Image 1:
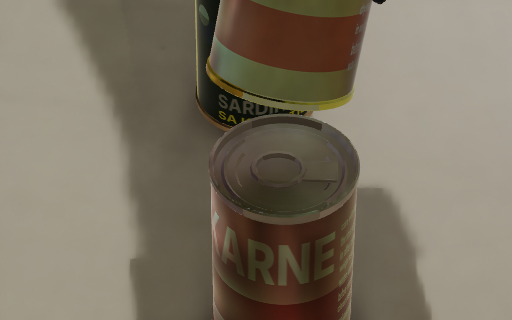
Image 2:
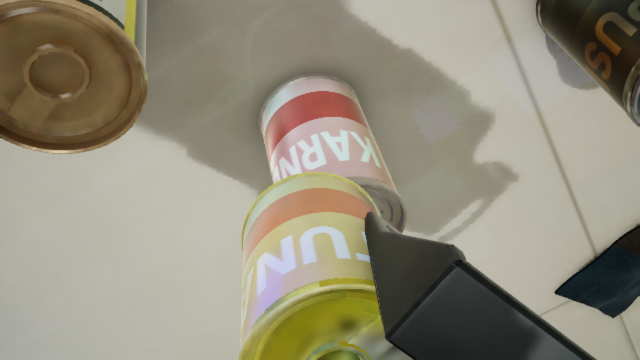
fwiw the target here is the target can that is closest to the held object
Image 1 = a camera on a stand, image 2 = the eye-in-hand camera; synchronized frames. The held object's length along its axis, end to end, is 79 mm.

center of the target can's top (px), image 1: [284, 163]
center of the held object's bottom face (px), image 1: [279, 80]
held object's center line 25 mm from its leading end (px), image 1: [292, 15]
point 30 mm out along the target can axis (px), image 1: [285, 99]
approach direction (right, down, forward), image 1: [0.00, 0.73, 0.68]
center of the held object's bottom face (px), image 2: [313, 237]
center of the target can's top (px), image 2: [346, 229]
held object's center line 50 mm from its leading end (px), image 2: [328, 313]
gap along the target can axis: 17.2 mm
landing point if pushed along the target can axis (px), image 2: [304, 206]
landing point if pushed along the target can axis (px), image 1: [279, 116]

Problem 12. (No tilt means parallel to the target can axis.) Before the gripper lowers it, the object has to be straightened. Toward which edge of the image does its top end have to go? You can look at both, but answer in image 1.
Left

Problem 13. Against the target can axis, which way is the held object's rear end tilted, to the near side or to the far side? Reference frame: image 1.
far side

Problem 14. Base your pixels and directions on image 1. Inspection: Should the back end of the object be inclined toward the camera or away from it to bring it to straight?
The back end should be inclined 19° toward the camera.

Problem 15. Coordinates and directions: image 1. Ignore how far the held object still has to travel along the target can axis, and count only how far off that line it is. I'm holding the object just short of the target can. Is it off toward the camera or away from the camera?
It's off away from the camera.

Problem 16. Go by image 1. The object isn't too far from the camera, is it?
Yes, it is.

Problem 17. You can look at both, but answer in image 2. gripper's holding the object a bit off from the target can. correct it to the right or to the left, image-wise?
to the right

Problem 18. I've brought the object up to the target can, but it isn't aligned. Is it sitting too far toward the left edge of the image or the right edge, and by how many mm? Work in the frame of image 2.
The left edge, 13.7 mm

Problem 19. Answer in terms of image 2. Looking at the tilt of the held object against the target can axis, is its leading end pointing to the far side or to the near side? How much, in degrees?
far side, 21°

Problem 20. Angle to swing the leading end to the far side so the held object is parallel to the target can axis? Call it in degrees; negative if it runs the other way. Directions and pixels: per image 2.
-21
